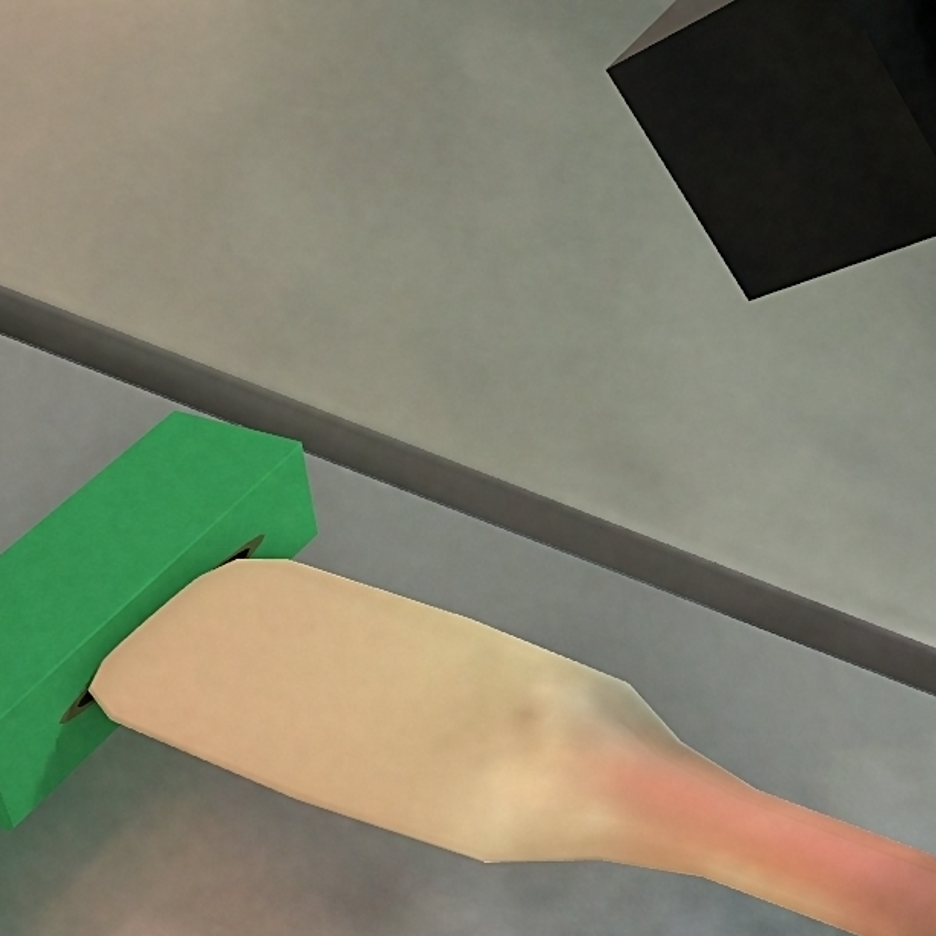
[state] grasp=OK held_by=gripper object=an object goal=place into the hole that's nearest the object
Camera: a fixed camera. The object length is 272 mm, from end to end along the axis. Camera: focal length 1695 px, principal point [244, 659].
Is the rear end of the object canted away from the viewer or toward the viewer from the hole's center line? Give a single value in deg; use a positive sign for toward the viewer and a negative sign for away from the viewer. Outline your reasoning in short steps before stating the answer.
Leading end at [153, 617]
50 mm back along its center line: [377, 700]
If it were straight, that would be at [383, 695]
The difference has a component of 3.5 px toward the viewer
At about 2.94 px/mm, that's 3.5 / 2.94 = 1.2 mm
Its rear end leans asin(1.2 / 50) = 1° that way, so its leading end points away from the viewer
Answer: +1
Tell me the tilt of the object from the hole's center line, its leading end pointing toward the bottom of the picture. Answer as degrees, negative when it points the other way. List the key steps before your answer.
Leading end at [153, 617]
50 mm back along its center line: [377, 700]
If it were straight, that would be at [383, 695]
The difference has a component of 6.5 px toward the bottom of the picture
At about 6.08 px/mm, that's 6.5 / 6.08 = 1.1 mm
Its rear end leans asin(1.1 / 50) = 1° that way, so its leading end points toward the top of the picture
Answer: -1
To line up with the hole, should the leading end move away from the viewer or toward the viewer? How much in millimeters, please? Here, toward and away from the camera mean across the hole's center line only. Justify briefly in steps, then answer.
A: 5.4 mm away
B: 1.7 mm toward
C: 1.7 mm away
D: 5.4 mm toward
Leading end at [153, 617], hole at [167, 624]
Gap along the axis ≈ 0.5 mm
Pushed straight in, it lands at [151, 616]
Its miss has a component of 17.7 px toward the viewer
Scale that way ≈ 3.28 px/mm
Offset = 17.7 / 3.28 = 5.4 mm
Answer: A
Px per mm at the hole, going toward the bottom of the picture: 5.4
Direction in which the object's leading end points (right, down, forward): [-0.77, -0.29, 0.57]
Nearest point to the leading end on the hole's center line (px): [169, 624]
